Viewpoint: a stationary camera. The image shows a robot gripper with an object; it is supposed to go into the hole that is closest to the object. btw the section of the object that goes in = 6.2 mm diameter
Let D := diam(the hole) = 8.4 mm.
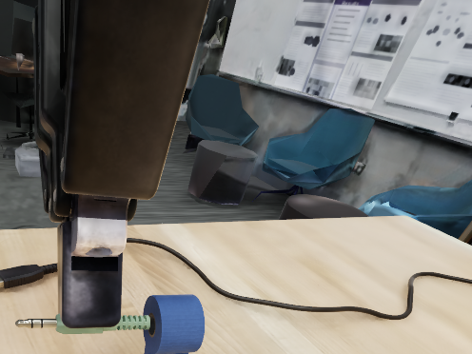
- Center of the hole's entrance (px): (151, 325)
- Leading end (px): (148, 322)
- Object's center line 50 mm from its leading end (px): (18, 323)
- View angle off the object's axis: 70°
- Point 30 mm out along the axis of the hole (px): (79, 328)
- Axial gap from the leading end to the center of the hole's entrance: 3.2 mm
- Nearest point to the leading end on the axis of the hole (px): (144, 325)
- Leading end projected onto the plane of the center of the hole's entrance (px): (155, 322)
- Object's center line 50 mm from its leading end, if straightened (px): (18, 327)

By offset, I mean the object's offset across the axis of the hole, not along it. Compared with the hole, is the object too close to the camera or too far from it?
Too close

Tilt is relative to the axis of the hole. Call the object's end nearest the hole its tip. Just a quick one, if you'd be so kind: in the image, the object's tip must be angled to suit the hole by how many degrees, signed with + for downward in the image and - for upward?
-2°

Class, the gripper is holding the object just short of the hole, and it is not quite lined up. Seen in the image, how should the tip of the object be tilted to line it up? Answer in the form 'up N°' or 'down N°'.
up 2°

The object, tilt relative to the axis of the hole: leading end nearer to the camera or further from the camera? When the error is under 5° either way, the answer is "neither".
neither
